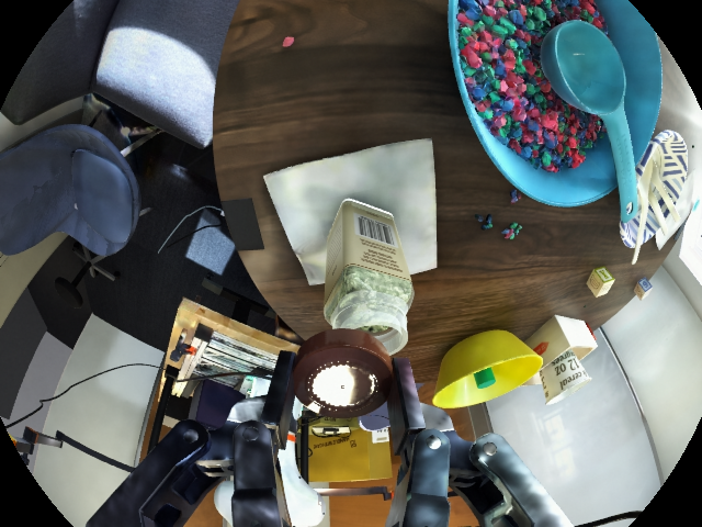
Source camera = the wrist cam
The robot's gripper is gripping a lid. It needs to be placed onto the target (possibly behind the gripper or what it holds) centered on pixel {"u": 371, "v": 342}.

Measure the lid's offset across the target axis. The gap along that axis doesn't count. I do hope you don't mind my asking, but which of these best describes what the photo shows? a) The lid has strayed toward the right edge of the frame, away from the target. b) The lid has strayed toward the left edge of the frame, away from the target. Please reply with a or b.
b
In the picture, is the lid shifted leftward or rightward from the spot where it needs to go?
It's shifted leftward.
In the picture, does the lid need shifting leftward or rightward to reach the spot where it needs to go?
It needs shifting rightward.
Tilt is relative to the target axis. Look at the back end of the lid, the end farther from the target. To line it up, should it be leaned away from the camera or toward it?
Away
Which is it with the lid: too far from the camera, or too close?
Too close to the camera, 4 mm.
